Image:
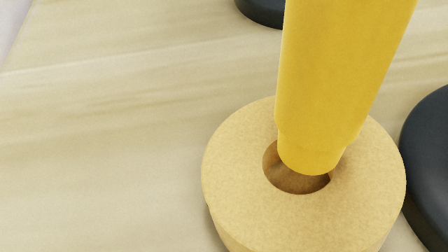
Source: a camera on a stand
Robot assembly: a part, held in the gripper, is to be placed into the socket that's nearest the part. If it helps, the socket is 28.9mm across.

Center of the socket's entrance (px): (298, 162)
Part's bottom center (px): (308, 150)
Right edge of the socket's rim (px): (335, 165)
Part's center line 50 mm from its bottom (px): (336, 43)
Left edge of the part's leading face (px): (277, 146)
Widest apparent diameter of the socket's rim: 73 px
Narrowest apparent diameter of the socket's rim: 60 px
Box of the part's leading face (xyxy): [277, 127, 339, 176]
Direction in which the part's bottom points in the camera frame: [0.01, 0.67, 0.74]
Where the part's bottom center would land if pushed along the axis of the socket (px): (307, 157)

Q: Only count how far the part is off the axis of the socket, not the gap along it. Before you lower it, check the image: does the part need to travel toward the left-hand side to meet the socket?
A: Yes

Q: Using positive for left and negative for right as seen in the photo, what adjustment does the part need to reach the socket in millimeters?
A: +4 mm

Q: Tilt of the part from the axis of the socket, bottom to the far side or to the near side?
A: Near side

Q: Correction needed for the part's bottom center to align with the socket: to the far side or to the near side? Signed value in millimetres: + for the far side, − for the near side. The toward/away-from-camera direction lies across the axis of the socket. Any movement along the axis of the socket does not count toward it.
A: -3
